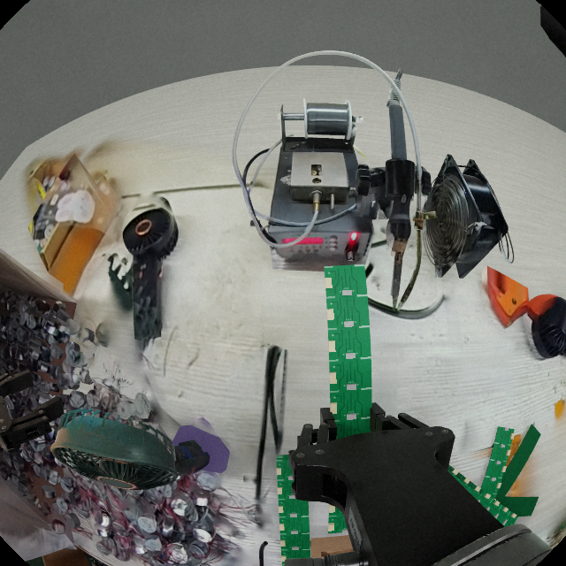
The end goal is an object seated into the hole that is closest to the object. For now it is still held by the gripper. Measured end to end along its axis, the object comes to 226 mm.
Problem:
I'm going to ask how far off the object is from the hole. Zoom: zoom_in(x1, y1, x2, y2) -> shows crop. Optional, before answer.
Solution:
zoom_in(300, 466, 400, 566)
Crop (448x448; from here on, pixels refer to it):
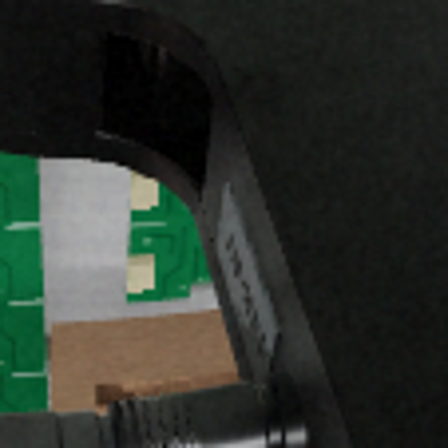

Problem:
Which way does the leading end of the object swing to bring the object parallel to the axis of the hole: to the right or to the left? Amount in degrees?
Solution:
right, 2 degrees
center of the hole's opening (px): (183, 388)
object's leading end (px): (207, 298)
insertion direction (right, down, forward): [0.06, 0.97, -0.21]
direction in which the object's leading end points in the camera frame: [0.03, 0.98, -0.20]
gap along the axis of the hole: 27.0 mm
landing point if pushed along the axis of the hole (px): (203, 383)
